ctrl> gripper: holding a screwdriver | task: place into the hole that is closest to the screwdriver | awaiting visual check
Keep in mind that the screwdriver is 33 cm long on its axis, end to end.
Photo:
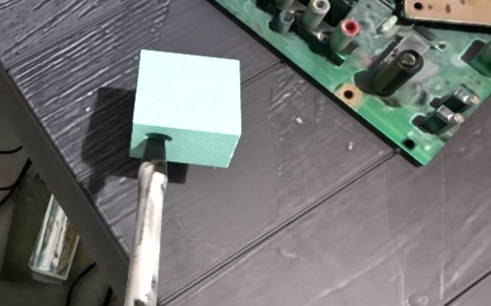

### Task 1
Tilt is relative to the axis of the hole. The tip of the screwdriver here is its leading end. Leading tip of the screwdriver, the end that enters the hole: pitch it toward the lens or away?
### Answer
Toward the lens

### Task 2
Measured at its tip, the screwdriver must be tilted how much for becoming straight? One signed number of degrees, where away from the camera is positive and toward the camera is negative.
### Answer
-22°

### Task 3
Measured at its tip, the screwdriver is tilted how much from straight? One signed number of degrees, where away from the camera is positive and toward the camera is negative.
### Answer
+22°
